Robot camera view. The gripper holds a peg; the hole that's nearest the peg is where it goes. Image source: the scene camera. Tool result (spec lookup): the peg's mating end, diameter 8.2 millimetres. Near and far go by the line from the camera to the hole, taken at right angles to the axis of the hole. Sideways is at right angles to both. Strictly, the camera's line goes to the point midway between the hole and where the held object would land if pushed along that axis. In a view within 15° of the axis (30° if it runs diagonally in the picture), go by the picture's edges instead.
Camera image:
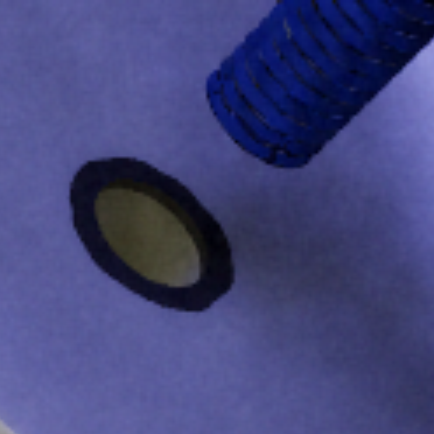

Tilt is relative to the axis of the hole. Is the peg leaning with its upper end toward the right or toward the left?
Its upper end is leaning toward the right.
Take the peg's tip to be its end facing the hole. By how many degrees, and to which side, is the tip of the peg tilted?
3° to the left
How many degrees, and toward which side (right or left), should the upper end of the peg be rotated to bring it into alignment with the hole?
3° to the left
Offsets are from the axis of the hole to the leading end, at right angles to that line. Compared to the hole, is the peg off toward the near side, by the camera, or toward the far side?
Toward the near side, 1.6 mm.
